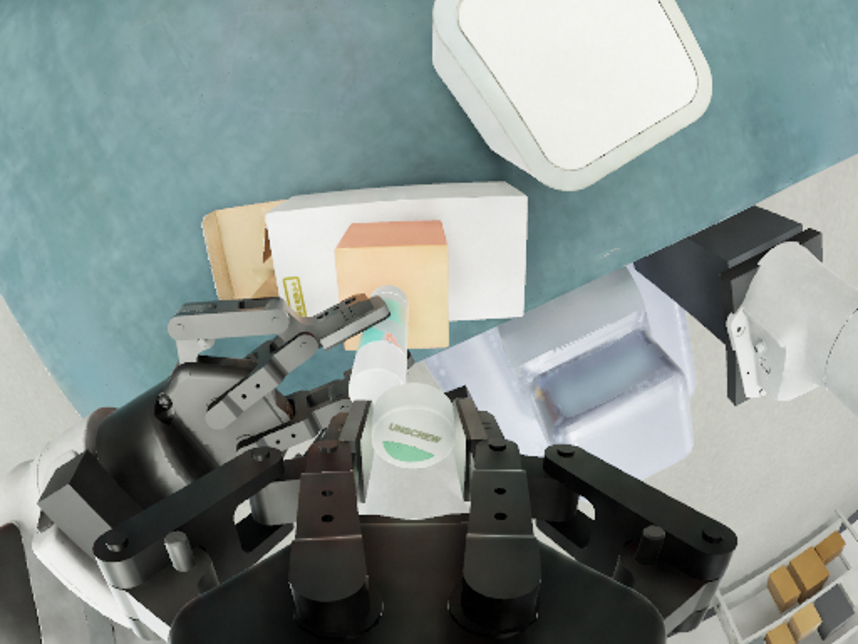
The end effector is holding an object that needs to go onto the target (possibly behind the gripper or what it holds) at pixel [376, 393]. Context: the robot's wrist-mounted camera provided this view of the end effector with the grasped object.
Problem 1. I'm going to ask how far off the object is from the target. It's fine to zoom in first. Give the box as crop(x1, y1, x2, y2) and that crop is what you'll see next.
crop(290, 270, 520, 500)
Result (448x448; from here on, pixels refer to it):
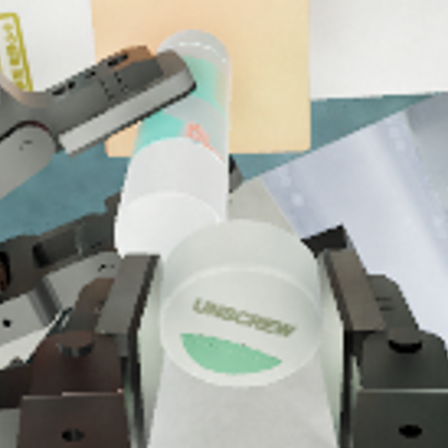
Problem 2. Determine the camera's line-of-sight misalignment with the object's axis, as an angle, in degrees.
39°
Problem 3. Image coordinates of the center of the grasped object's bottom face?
(240, 284)
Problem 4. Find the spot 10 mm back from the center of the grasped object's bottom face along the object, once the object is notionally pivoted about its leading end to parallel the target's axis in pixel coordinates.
(240, 317)
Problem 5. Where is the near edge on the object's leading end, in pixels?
(247, 219)
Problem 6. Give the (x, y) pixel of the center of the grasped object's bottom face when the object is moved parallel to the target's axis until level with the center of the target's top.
(241, 232)
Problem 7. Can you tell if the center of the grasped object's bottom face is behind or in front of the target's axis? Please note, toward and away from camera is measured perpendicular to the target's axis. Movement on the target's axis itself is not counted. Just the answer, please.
in front
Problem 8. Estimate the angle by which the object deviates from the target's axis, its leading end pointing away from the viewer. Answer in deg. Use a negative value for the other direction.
-1
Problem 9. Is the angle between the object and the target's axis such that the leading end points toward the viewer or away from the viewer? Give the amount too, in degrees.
toward, 1°
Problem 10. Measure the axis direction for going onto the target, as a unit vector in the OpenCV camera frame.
[-0.02, -0.44, 0.90]
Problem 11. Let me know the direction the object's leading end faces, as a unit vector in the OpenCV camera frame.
[-0.04, -0.45, 0.89]
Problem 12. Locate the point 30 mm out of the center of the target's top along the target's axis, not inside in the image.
(157, 333)
